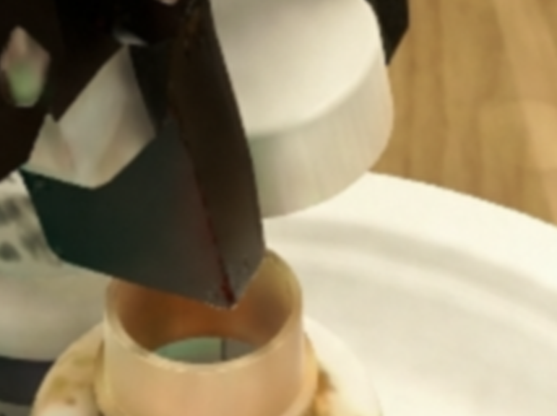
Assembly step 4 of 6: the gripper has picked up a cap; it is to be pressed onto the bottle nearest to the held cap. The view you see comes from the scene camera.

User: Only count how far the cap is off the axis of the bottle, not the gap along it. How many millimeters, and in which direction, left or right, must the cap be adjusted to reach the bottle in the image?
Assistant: 6 mm, left
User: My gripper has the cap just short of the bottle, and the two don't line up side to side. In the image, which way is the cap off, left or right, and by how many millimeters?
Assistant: Right, 6 mm
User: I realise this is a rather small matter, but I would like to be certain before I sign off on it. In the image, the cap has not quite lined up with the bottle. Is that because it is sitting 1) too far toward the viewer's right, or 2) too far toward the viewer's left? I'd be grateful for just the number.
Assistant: 1
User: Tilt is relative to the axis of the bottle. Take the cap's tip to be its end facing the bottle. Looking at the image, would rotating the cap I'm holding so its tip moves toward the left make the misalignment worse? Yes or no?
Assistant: No
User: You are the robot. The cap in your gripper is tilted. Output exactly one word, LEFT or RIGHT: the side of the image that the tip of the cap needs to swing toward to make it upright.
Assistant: LEFT
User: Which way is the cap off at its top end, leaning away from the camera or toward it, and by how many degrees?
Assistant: Toward the camera, 4°
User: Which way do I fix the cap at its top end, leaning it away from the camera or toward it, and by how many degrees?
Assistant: Away from the camera, 4°
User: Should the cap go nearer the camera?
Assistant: Yes
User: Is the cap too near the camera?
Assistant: No
